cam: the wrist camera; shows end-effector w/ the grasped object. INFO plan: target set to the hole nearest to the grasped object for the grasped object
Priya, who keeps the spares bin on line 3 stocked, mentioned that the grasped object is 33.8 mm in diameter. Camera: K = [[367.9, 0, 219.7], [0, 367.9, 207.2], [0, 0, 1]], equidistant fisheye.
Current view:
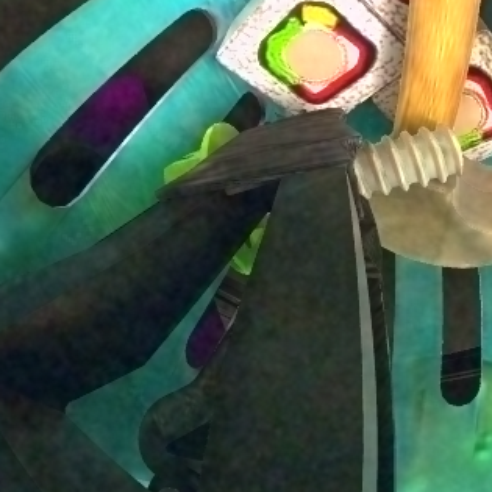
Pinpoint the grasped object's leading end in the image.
(193, 207)

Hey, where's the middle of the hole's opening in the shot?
(80, 201)

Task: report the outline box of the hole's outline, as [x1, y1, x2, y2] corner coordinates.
[30, 145, 122, 258]

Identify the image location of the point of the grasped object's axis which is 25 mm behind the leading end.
(297, 184)

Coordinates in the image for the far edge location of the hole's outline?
(121, 195)

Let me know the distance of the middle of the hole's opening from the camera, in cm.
11.7 cm

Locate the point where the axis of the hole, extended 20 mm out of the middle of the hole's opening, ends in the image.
(121, 192)

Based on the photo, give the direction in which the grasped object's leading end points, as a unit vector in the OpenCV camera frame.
[-0.89, 0.19, 0.41]

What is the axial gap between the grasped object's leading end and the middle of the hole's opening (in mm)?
44

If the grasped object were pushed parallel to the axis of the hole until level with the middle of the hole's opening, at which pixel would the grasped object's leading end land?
(84, 221)

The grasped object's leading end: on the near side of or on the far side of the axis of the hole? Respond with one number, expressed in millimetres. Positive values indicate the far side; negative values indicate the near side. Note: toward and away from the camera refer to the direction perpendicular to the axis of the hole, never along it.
0

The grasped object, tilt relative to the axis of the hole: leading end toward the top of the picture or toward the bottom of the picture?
down

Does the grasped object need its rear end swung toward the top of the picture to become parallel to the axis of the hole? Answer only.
no

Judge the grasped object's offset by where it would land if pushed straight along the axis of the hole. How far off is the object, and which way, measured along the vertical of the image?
6 mm toward the bottom

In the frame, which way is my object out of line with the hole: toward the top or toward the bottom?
bottom

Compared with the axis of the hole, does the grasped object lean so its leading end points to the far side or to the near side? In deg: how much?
9.0° to the near side
